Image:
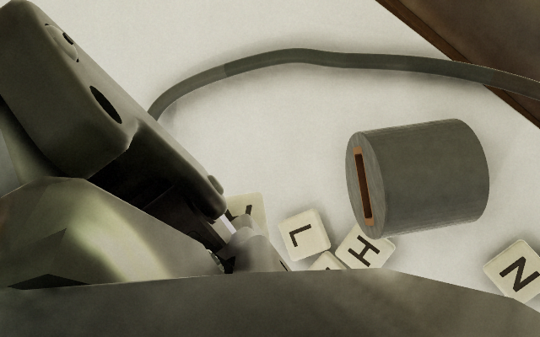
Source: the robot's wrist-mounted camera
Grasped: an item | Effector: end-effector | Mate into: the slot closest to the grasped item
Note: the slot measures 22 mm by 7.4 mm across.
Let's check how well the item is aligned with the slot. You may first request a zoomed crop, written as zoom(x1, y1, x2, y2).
zoom(240, 110, 420, 290)
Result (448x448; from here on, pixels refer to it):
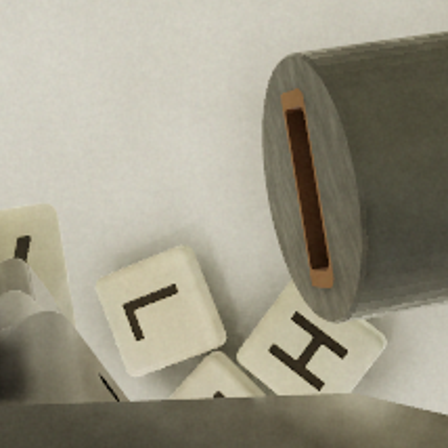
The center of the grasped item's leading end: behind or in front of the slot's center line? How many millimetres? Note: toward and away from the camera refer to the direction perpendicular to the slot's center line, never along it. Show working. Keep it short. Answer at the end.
Leading end at (63, 273), slot at (307, 188)
Gap along the axis ≈ 33.3 mm
Pushed straight in, it lands at (298, 234)
Its miss has a component of 16.4 px away from the viewer
Scale that way ≈ 2.41 px/mm
Offset = 16.4 / 2.41 = 6.8 mm
Answer: Behind, 6.8 mm
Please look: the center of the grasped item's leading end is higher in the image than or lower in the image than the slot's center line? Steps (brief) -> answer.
Leading end at (63, 273), slot at (307, 188)
Gap along the axis ≈ 33.3 mm
Pushed straight in, it lands at (298, 234)
Its miss has a component of 44.0 px toward the bottom of the picture
Scale that way ≈ 7.41 px/mm
Offset = 44.0 / 7.41 = 5.9 mm
Answer: Lower
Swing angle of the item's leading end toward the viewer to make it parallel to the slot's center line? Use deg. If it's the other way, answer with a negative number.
14
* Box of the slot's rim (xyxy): [284, 104, 330, 271]
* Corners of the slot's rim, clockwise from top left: (284, 110), (302, 104), (330, 271), (311, 270)
